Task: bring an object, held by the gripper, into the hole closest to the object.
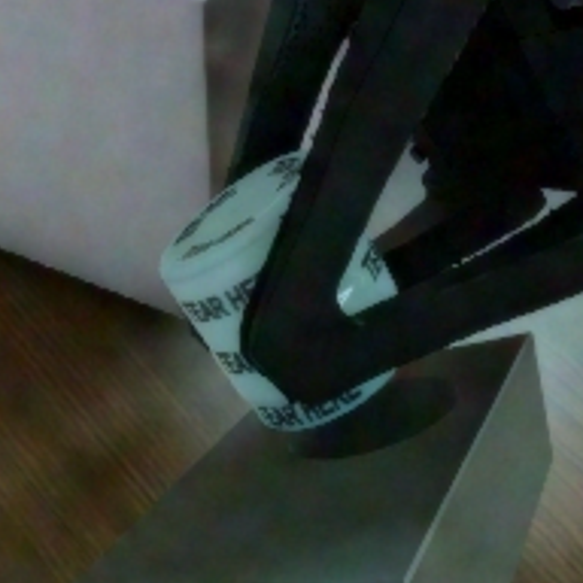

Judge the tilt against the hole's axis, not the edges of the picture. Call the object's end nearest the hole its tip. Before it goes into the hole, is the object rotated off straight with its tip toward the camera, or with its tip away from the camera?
It's rotated with its tip away from the camera.
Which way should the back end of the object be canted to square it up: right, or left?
It should be canted right.
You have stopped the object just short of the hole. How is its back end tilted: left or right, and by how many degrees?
Left, 12°
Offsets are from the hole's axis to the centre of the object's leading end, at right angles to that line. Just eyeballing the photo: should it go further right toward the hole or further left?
It should go further right.
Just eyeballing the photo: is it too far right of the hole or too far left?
It's too far left.
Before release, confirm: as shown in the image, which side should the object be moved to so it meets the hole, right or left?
Right
